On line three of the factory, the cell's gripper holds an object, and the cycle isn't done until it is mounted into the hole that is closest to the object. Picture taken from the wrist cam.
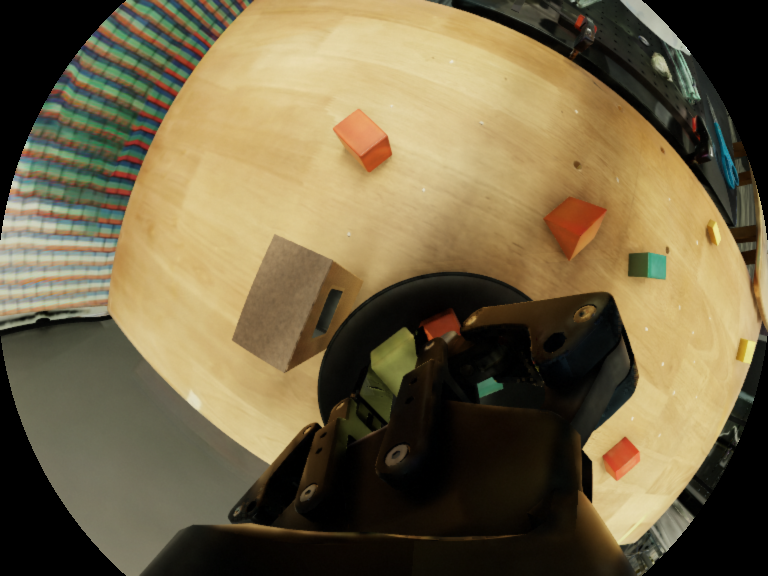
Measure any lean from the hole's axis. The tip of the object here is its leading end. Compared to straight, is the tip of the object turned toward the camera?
Yes
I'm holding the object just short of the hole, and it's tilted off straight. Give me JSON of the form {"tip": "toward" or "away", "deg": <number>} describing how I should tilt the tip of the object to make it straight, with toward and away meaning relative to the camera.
{"tip": "away", "deg": 14}
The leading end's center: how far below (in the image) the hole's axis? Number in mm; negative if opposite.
1
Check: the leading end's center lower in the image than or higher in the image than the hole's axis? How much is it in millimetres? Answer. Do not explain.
lower, 1 mm
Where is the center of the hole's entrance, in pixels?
(328, 313)
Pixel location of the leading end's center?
(388, 345)
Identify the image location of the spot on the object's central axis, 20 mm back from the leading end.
(410, 369)
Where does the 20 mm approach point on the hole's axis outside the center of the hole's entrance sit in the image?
(359, 328)
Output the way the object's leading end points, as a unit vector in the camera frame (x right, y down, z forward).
[-0.64, -0.77, -0.08]
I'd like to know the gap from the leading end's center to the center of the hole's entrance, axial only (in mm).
39 mm
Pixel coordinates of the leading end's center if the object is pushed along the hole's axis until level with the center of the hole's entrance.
(327, 315)
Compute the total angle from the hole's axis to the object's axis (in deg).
27°
